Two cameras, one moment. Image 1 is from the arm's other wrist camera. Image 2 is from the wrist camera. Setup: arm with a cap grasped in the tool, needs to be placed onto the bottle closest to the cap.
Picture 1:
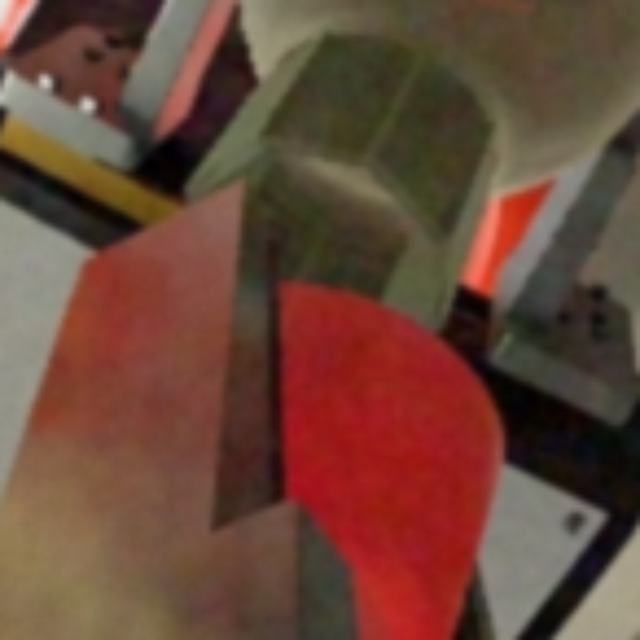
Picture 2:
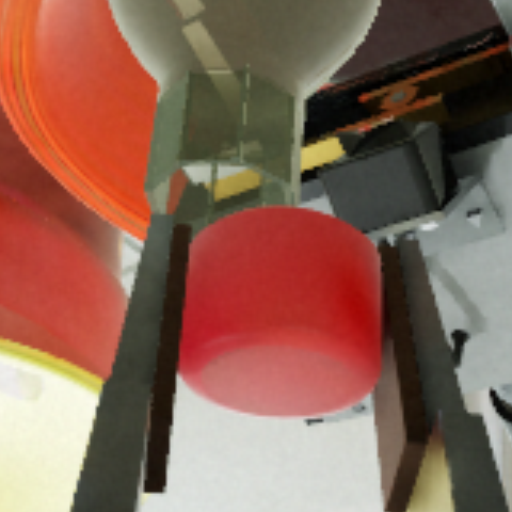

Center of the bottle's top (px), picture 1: [313, 258]
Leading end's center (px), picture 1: [333, 407]
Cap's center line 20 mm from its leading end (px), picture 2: [278, 365]
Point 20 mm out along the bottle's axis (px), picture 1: [236, 412]
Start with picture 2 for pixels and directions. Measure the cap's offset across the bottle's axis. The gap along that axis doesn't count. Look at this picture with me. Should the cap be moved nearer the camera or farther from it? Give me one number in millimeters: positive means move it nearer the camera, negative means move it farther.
+2.0 mm
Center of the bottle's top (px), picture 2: [221, 205]
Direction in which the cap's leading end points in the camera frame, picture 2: [0.11, -0.83, 0.55]
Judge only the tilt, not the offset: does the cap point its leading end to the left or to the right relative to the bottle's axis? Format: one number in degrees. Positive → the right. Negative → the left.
0
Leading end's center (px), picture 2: [284, 255]
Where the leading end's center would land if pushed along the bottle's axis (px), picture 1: [357, 351]
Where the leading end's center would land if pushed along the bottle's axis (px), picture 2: [286, 217]
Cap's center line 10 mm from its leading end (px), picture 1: [297, 488]
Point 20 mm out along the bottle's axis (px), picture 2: [212, 310]
